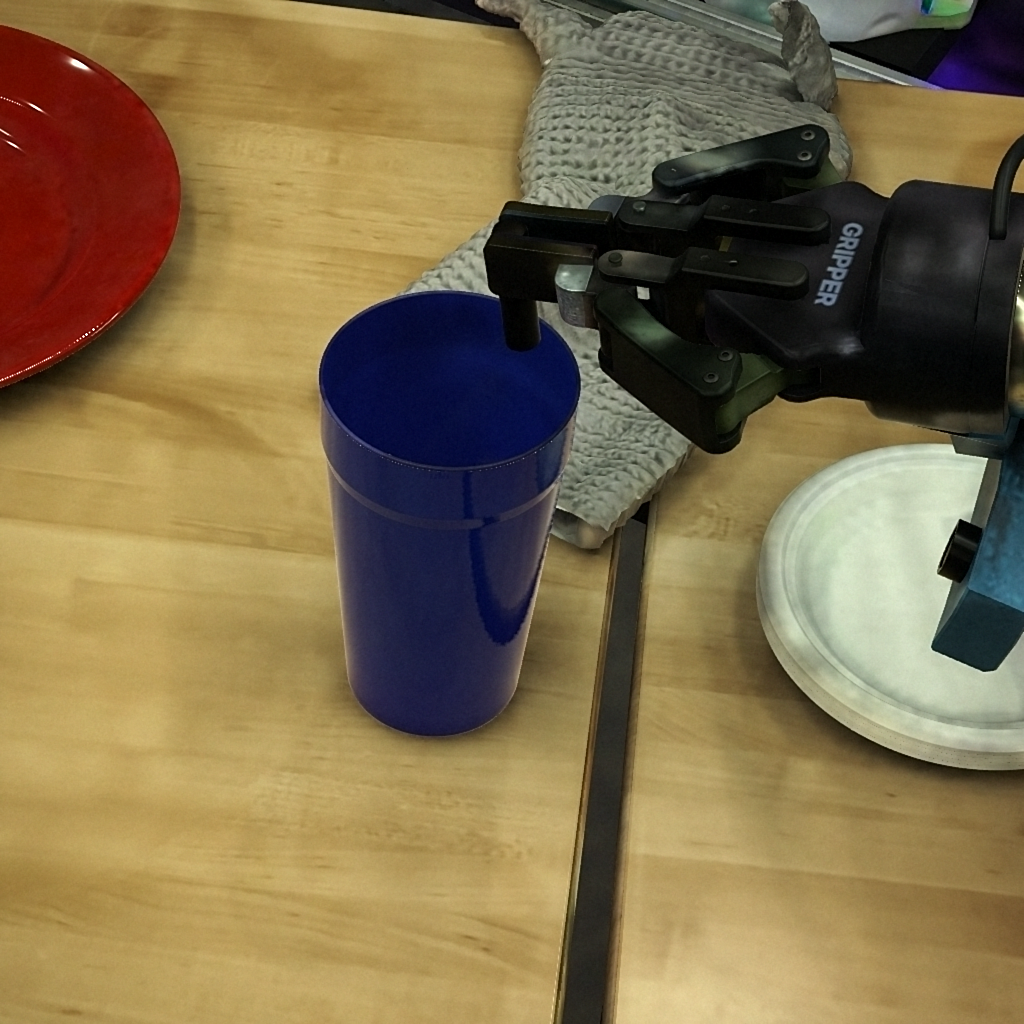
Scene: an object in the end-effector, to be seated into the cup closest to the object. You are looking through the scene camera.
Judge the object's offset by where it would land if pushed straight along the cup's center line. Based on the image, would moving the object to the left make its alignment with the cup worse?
No
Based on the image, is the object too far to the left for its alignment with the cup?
No
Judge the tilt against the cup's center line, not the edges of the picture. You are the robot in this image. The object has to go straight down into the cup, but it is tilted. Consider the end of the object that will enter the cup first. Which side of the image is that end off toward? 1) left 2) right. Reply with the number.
2
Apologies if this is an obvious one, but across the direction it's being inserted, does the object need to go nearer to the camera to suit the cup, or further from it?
nearer
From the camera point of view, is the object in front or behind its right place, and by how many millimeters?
Behind, 7 mm
